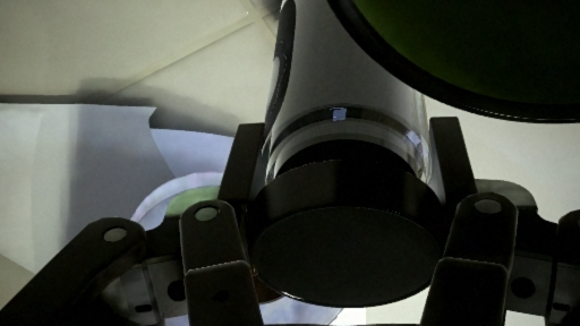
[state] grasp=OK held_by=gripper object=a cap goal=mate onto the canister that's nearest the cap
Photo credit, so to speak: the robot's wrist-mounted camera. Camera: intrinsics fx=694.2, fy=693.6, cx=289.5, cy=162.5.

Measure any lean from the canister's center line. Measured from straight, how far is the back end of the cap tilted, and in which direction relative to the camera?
8°, away from the camera
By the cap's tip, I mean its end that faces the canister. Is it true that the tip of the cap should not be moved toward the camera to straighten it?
Yes
